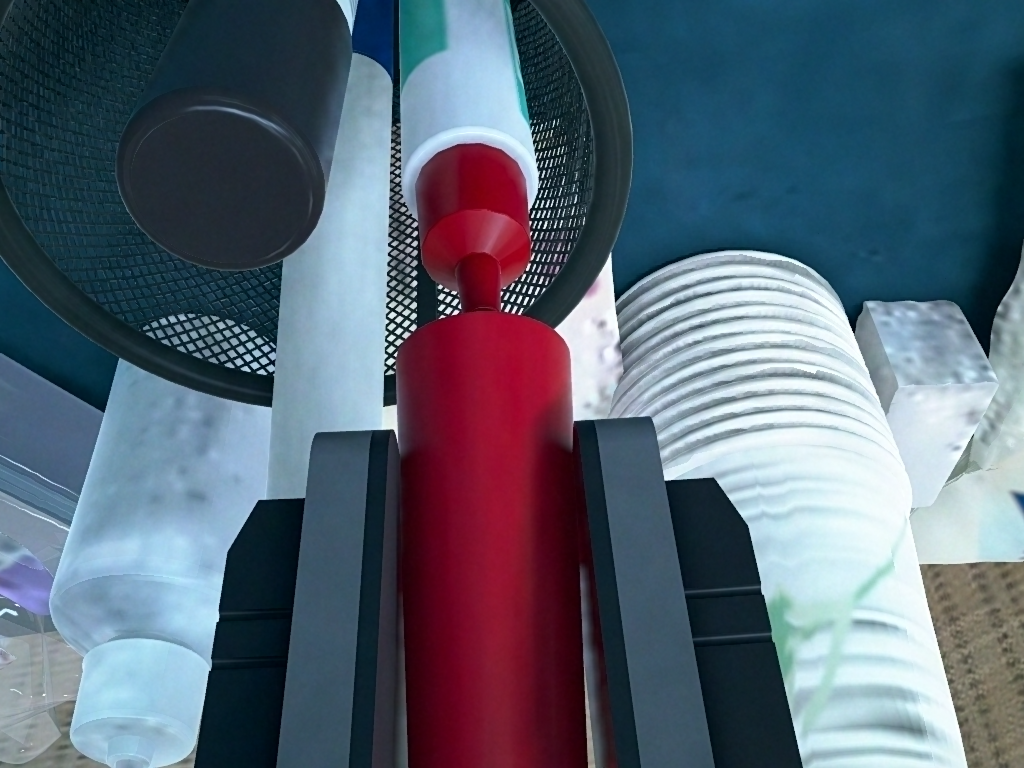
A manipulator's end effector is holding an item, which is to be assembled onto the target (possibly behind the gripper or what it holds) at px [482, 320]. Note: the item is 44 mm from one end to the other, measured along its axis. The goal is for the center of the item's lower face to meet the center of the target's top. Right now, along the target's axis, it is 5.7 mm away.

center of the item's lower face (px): [483, 360]
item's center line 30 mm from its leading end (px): [493, 653]
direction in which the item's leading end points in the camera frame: [-0.04, -0.85, 0.52]
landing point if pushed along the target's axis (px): [481, 321]
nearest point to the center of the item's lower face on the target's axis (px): [483, 359]
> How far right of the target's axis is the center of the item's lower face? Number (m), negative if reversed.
0.0000
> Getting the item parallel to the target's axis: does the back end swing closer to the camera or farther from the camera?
closer
